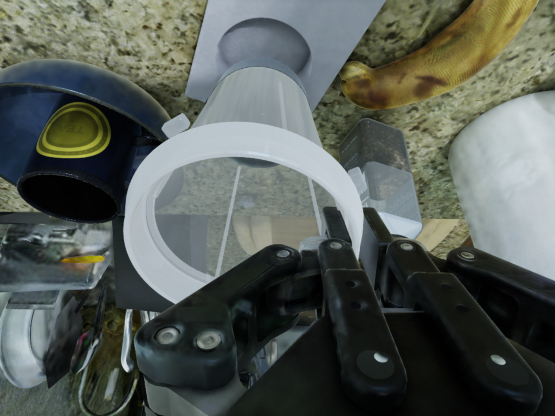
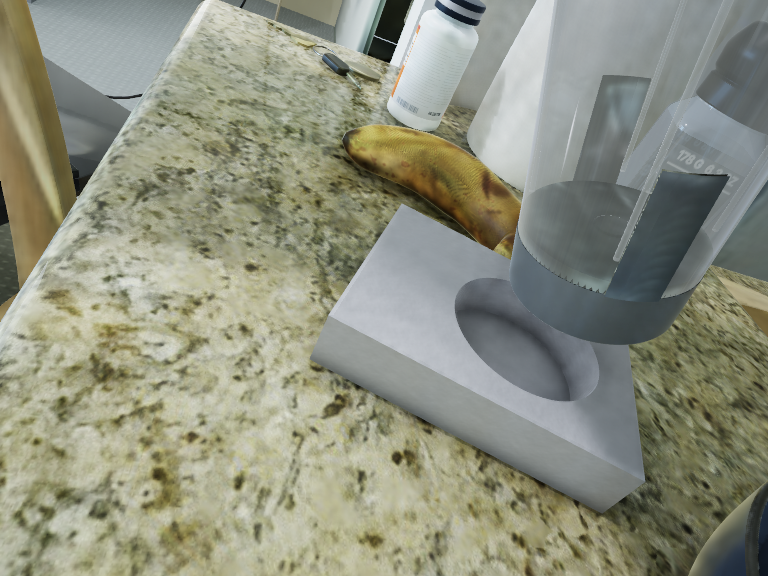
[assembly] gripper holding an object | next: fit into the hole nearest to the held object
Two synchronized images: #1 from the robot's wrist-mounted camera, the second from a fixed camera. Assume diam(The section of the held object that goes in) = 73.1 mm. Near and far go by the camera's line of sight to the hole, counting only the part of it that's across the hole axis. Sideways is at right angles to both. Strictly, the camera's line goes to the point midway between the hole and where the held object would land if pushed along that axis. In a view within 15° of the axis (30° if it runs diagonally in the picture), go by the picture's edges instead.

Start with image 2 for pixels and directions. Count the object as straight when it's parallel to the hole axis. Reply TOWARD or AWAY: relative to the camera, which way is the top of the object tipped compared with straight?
TOWARD
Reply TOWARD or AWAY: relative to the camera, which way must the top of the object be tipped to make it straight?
AWAY
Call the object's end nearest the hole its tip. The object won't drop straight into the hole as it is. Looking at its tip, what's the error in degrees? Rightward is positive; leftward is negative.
+15°
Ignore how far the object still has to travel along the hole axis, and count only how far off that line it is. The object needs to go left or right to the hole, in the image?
Left
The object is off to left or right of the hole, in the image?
Right
